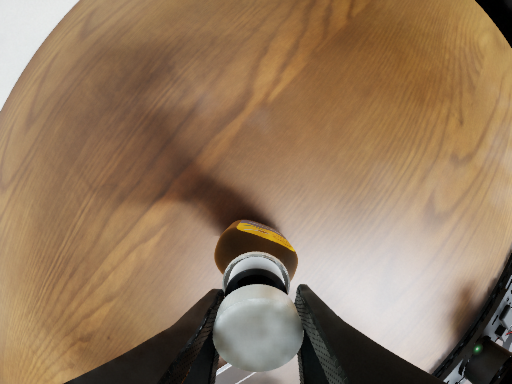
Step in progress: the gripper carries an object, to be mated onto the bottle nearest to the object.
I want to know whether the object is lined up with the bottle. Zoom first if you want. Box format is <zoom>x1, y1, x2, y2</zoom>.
<zoom>200, 240, 320, 360</zoom>
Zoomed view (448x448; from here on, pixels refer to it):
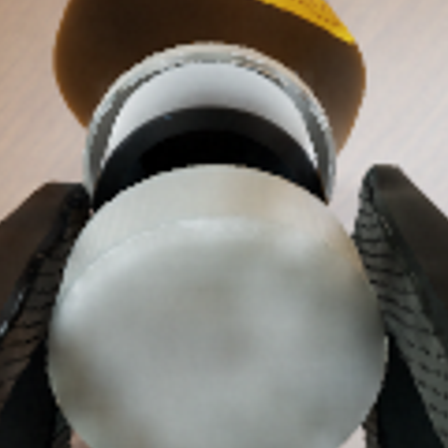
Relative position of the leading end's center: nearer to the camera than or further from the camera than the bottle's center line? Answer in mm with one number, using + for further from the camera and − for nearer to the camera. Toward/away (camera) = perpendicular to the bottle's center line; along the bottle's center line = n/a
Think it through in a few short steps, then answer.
Leading end at [214, 304], bottle at [209, 216]
Gap along the axis ≈ 6.5 mm
Pushed straight on, it lands at [214, 274]
Its miss has a component of 58.4 px further from the camera
Scale that way ≈ 8.15 px/mm
Offset = 58.4 / 8.15 = 7.2 mm
Answer: 7.2
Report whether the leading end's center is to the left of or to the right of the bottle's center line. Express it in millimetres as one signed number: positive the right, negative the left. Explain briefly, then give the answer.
Leading end at [214, 304], bottle at [209, 216]
Gap along the axis ≈ 6.5 mm
Pushed straight on, it lands at [214, 274]
Its miss has a component of 5.0 px to the right
Scale that way ≈ 9.48 px/mm
Offset = 5.0 / 9.48 = 0.5 mm
Answer: 0.5
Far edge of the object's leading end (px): [214, 425]
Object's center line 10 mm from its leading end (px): [216, 350]
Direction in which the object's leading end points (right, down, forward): [-0.01, 0.09, 1.00]
